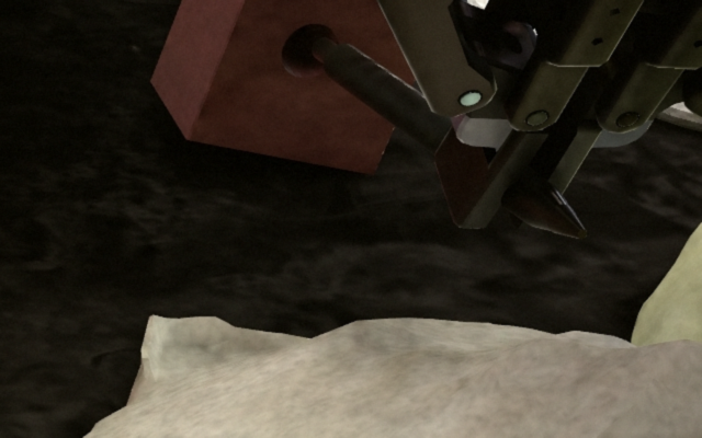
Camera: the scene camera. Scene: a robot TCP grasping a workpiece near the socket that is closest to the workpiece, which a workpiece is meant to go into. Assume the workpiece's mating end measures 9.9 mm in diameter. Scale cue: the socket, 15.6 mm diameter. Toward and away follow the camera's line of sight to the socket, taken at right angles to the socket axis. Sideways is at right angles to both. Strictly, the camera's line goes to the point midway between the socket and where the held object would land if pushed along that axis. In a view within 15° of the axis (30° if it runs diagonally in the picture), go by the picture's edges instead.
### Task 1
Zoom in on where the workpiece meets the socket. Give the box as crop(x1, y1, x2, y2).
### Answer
crop(250, 0, 400, 150)
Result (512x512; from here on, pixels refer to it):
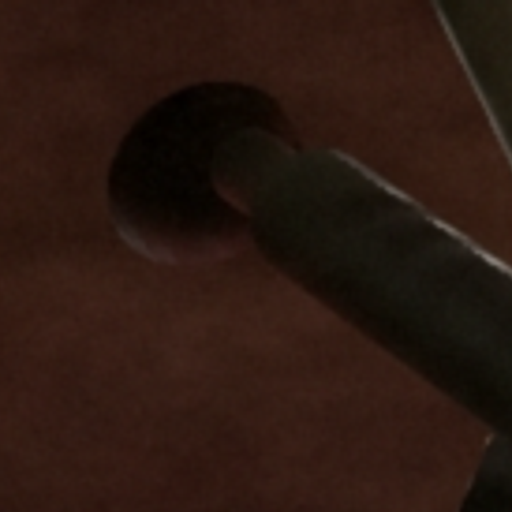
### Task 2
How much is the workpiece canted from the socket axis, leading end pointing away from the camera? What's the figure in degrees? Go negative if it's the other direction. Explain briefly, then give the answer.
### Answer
Leading end at (246, 165)
30 mm back along its center line: (402, 277)
If it were straight, that would be at (388, 356)
The difference has a component of 50.3 px closer to the camera
At about 11.22 px/mm, that's 50.3 / 11.22 = 4.5 mm
Its rear end leans asin(4.5 / 30) = 9° that way, so its leading end points farther from the camera
Answer: 9
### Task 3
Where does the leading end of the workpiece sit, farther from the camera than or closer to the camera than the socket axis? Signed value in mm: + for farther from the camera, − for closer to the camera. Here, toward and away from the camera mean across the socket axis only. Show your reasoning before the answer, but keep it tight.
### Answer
Leading end at (246, 165), socket at (205, 174)
Gap along the axis ≈ 6.0 mm
Pushed straight in, it lands at (219, 129)
Its miss has a component of 27.3 px closer to the camera
Scale that way ≈ 10.94 px/mm
Offset = 27.3 / 10.94 = 2.5 mm
Answer: -2.5
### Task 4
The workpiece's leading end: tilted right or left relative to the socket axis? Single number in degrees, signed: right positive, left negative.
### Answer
-8
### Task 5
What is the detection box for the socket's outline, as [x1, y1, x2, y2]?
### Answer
[106, 81, 302, 266]
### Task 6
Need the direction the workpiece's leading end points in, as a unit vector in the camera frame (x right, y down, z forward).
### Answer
[-0.38, -0.32, 0.87]
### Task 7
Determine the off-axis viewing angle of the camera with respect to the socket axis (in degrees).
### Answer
35
